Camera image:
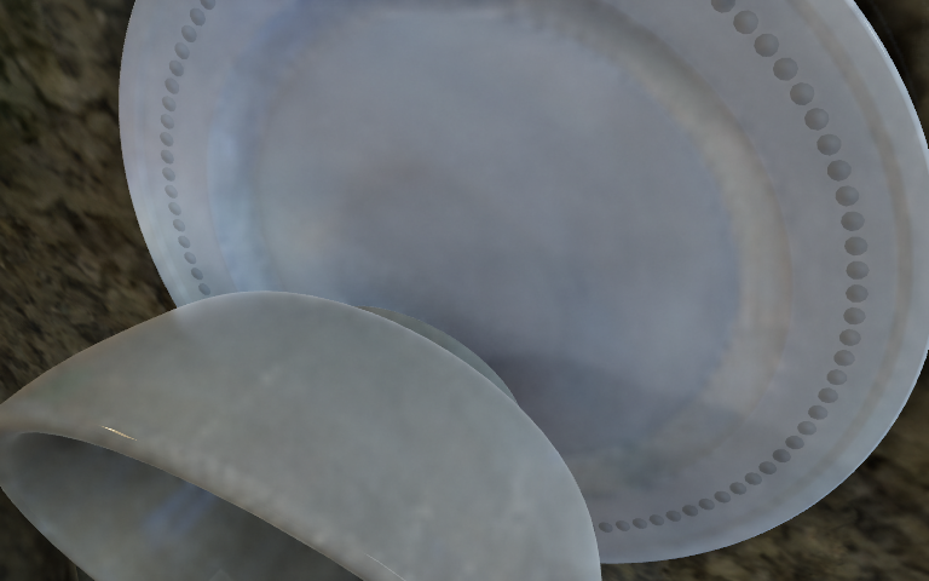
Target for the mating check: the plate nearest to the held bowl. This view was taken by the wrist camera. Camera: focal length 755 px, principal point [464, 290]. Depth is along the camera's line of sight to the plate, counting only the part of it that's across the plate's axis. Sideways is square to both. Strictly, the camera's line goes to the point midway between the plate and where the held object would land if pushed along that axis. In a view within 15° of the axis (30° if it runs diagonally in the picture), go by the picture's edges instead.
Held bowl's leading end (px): [412, 394]
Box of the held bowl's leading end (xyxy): [305, 303, 527, 472]
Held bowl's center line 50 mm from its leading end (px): [302, 577]
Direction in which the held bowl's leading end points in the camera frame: [0.41, -0.66, 0.63]
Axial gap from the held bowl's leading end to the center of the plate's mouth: 11.0 mm
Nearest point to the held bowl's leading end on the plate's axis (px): [460, 308]
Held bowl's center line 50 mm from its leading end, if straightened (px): [304, 559]
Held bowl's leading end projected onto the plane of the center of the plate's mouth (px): [430, 367]
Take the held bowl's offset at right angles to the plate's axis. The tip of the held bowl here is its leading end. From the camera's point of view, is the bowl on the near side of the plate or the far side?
The far side.
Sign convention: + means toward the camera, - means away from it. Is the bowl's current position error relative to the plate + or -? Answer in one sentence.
The error is -.
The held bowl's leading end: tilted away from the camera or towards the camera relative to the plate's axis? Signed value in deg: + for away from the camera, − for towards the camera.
-9.8
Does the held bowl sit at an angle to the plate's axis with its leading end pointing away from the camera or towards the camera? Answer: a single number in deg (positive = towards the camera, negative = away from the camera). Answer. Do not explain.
9.8
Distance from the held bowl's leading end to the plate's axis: 32.9 mm
